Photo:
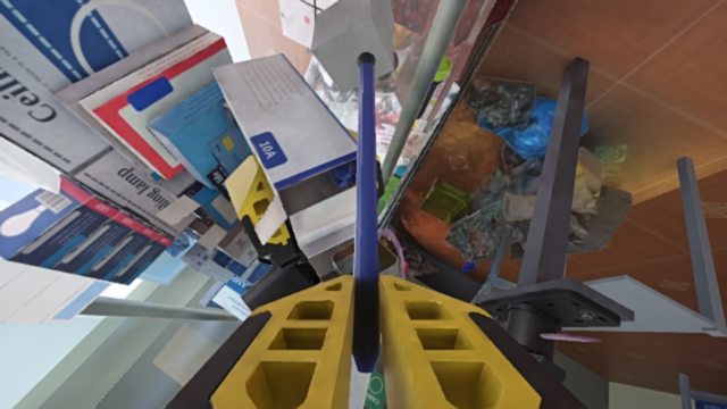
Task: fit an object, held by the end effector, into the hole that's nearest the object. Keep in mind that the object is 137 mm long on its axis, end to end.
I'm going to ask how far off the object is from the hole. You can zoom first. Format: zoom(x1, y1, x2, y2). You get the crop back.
zoom(310, 10, 430, 130)
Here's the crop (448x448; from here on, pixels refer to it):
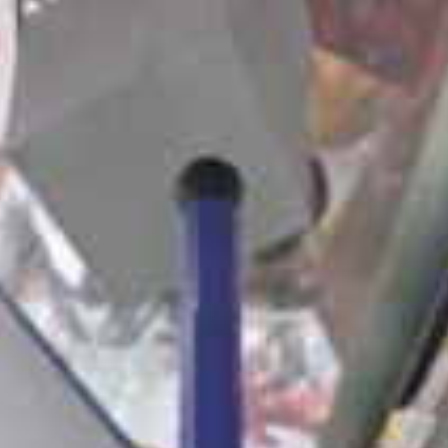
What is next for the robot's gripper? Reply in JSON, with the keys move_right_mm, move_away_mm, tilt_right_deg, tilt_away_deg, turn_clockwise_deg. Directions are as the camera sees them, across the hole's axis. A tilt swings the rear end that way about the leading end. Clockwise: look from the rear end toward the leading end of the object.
{"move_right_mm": -0.4, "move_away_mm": 7.5, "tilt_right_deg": 0, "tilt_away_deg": -7, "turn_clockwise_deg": 0}
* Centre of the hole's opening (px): (208, 192)
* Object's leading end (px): (211, 219)
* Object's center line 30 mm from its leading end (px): (210, 398)
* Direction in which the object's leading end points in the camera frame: [0.01, -0.95, 0.31]
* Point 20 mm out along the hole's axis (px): (208, 282)
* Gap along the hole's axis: 16.6 mm
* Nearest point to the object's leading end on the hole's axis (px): (208, 266)
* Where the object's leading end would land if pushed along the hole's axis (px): (211, 144)
